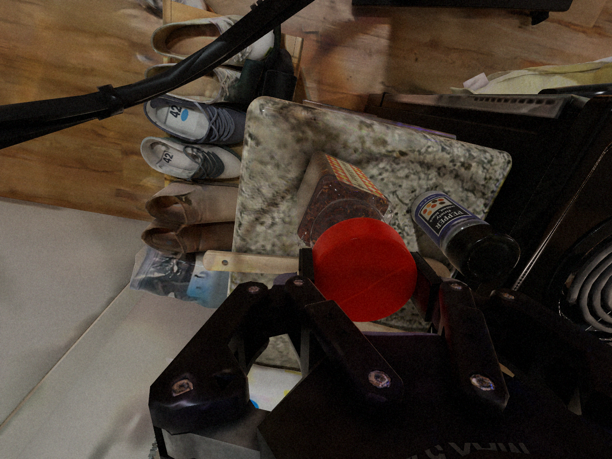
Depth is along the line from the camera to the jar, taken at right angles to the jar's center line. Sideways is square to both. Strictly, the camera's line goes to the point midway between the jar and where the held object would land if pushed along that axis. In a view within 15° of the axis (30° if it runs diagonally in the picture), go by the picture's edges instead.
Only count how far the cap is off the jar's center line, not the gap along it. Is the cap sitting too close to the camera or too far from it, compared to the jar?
Too far

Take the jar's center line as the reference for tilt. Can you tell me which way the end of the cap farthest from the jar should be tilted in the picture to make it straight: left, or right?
Right
